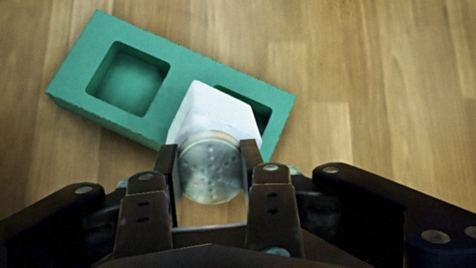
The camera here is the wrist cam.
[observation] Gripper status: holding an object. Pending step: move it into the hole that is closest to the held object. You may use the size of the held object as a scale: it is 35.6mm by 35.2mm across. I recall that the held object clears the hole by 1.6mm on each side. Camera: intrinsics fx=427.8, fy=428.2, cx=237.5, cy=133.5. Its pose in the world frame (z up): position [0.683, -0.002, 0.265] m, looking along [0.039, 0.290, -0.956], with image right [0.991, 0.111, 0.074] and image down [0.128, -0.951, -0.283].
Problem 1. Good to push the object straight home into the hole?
No. Swing the object's rear end 4.2° to the left and 37.9° away from the viewer, pivoting on its leading end. Move the object 13 mm to the right and 4 mm away from the viewer. Then guide it straight in.
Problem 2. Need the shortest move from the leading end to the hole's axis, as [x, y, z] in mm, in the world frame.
[12.6, 4.3, 0.0]
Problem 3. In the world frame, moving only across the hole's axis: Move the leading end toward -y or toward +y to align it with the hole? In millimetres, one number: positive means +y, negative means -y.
4
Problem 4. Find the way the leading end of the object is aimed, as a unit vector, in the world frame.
[-0.08, 0.61, -0.79]
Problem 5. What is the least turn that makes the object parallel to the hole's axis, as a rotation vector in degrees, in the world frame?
[-38, -5, 0]
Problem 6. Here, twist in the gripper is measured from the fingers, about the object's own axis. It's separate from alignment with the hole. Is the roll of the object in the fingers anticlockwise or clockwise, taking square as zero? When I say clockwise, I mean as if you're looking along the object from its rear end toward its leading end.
Clockwise
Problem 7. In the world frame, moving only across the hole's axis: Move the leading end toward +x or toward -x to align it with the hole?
+x
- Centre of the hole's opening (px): (231, 123)
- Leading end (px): (209, 119)
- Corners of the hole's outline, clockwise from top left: (215, 83), (274, 109), (248, 166), (187, 138)
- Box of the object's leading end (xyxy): [166, 77, 252, 158]
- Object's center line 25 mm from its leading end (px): (210, 136)
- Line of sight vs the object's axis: 19.7°
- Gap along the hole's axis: 15 mm
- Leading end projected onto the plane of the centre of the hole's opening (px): (209, 127)
